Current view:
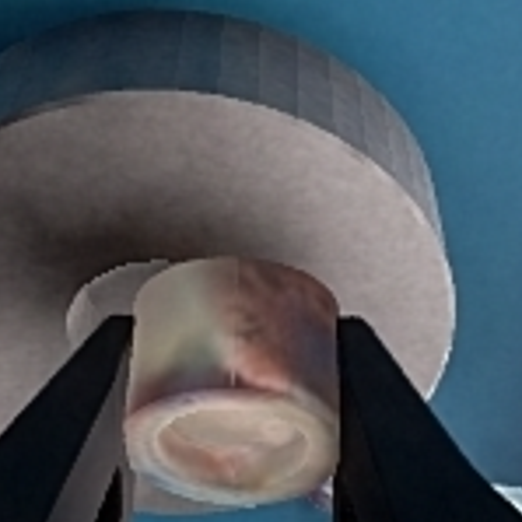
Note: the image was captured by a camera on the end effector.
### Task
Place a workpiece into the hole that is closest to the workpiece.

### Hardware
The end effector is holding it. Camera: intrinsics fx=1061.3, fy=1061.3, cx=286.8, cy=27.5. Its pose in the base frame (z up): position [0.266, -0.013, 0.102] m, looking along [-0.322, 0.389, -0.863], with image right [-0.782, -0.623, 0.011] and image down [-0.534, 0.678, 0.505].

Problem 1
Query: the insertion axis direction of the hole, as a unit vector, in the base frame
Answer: [0.00, 0.00, -1.00]

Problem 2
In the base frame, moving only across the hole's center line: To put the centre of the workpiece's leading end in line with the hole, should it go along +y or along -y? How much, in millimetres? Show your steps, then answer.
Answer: Move right ≈ -7.7 mm, along [-0.84, -0.54, 0.00]
Move farther from the camera ≈ 9.5 mm, along [-0.54, 0.84, 0.00]
y: -7.7 × -0.54 + 9.5 × 0.84 = 12.1 mm
Final answer: 12.1 mm +y

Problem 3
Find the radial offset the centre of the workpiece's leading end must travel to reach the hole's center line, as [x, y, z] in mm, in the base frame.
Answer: [1.3, 12.1, 0.0]

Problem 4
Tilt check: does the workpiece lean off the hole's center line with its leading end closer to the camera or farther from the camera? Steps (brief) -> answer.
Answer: If it were straight, the workpiece would be seen about 45° from end-on
It's seen about 59° from end-on
Its tail end leans 59 - 45 = 14° farther from the camera, so its leading end points closer to the camera
Final answer: closer

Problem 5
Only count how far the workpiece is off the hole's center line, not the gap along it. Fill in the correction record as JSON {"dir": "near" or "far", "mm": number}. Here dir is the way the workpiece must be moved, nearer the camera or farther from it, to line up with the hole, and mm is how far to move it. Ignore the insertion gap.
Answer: {"dir": "far", "mm": 9.5}

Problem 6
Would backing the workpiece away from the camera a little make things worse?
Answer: No

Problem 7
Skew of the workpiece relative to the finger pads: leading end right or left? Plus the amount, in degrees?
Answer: 1° right

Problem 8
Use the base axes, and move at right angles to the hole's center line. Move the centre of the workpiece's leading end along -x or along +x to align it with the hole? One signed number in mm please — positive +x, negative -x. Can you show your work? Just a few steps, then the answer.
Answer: Move right ≈ -7.7 mm, along [-0.84, -0.54, 0.00]
Move farther from the camera ≈ 9.5 mm, along [-0.54, 0.84, 0.00]
x: -7.7 × -0.84 + 9.5 × -0.54 = 1.3 mm
Final answer: 1.3

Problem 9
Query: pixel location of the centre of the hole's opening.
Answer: [165, 334]

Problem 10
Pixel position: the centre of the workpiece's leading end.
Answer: [237, 314]

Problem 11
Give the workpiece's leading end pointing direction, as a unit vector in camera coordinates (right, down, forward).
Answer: [0.01, -0.69, 0.73]

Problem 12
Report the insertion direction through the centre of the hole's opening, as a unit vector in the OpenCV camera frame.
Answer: [-0.01, -0.50, 0.86]

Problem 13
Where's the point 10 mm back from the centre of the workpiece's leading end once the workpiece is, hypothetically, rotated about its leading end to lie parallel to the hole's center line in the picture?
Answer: [234, 389]

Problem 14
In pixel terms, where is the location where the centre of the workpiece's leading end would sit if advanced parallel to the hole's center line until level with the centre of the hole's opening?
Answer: [238, 277]

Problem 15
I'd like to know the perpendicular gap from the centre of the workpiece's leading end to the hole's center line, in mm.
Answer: 12.2
